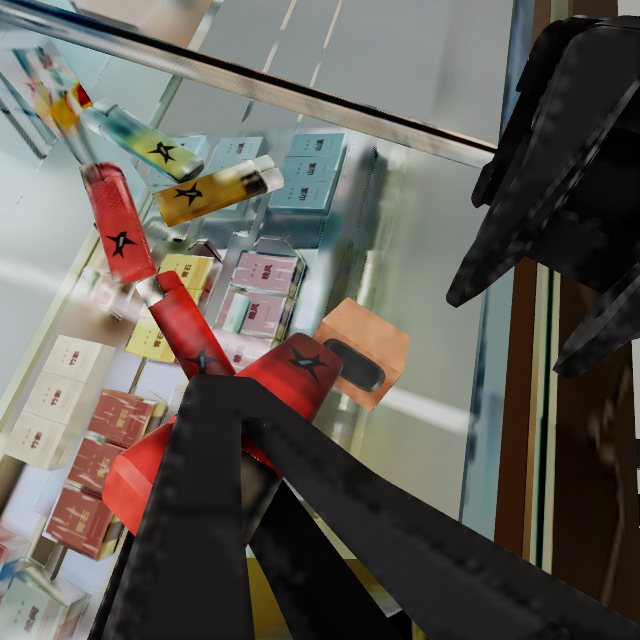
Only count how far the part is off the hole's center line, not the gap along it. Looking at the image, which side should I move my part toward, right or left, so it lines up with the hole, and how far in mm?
Right, 10.4 mm
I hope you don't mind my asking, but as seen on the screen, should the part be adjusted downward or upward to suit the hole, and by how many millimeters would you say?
Downward, 10.6 mm
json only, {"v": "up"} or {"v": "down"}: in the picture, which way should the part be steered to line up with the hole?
{"v": "down"}
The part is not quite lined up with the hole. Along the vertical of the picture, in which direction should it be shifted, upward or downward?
Downward
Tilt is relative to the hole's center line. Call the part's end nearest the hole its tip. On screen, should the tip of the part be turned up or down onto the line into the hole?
up
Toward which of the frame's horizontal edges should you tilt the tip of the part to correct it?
Toward the top edge
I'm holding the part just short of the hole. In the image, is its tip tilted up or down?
Down
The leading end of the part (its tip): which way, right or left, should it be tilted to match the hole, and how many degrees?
Right, 5°
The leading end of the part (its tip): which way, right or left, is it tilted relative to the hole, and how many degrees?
Left, 5°
